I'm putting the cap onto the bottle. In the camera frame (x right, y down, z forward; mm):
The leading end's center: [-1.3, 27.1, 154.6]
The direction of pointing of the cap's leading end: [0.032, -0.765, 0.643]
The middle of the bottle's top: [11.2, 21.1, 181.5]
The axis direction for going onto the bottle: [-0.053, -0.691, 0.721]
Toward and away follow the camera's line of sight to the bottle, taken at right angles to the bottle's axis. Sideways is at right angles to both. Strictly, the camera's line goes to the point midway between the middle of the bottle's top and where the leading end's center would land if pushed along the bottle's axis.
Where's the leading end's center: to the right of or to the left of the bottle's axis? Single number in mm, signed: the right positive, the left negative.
-12.6
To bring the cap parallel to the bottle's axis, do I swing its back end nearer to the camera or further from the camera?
nearer
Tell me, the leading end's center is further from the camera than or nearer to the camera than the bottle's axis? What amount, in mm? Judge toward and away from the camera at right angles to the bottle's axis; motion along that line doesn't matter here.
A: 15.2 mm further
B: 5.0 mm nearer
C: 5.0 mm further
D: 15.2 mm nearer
D
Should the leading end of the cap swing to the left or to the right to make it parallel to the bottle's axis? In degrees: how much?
5° left
